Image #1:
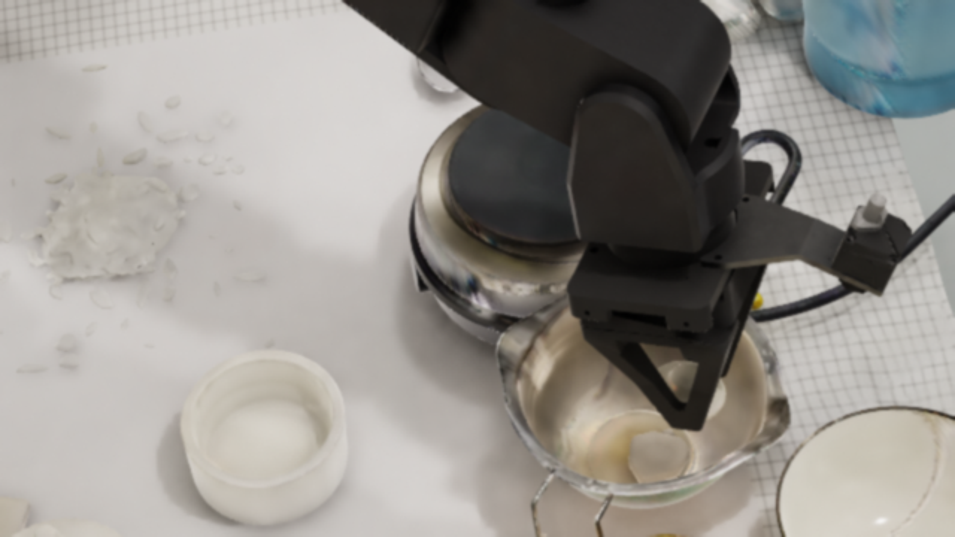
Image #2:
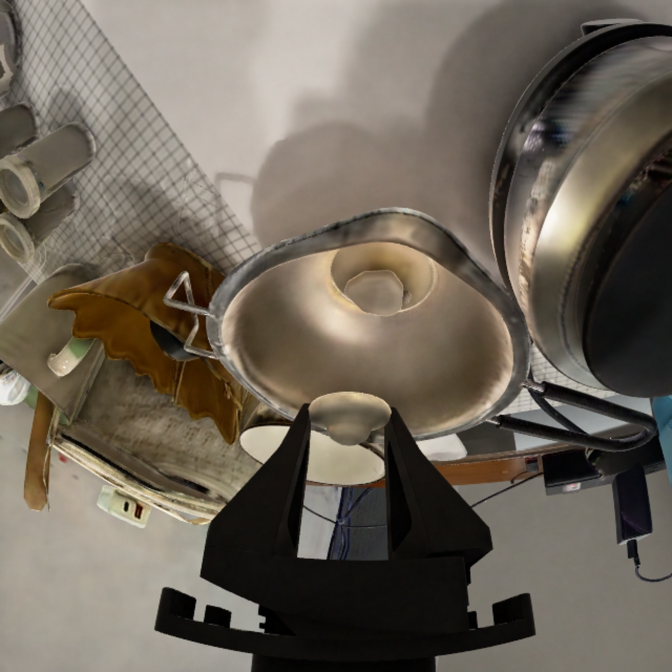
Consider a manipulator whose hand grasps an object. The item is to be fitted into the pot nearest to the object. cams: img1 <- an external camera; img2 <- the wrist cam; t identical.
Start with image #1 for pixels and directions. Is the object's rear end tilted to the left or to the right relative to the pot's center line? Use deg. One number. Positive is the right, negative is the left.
+8.1

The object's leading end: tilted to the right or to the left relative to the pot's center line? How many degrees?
Left, 8.1°

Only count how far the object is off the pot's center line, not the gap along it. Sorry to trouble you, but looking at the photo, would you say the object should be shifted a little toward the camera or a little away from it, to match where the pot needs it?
away

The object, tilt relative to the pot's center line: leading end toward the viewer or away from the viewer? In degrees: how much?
Toward, 6.2°

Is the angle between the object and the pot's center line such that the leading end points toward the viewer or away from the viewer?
Toward
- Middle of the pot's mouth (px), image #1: (642, 382)
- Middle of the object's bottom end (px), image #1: (685, 397)
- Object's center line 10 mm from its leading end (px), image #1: (688, 382)
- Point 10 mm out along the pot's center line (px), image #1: (641, 369)
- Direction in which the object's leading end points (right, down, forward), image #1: [-0.09, 0.71, 0.70]
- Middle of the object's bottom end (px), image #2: (349, 406)
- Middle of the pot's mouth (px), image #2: (366, 373)
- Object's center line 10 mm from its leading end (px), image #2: (349, 428)
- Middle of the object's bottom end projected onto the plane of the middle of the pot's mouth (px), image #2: (351, 399)
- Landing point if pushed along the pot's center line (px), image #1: (685, 402)

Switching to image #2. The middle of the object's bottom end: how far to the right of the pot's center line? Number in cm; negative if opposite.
-0.43

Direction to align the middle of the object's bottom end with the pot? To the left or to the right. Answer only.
Right
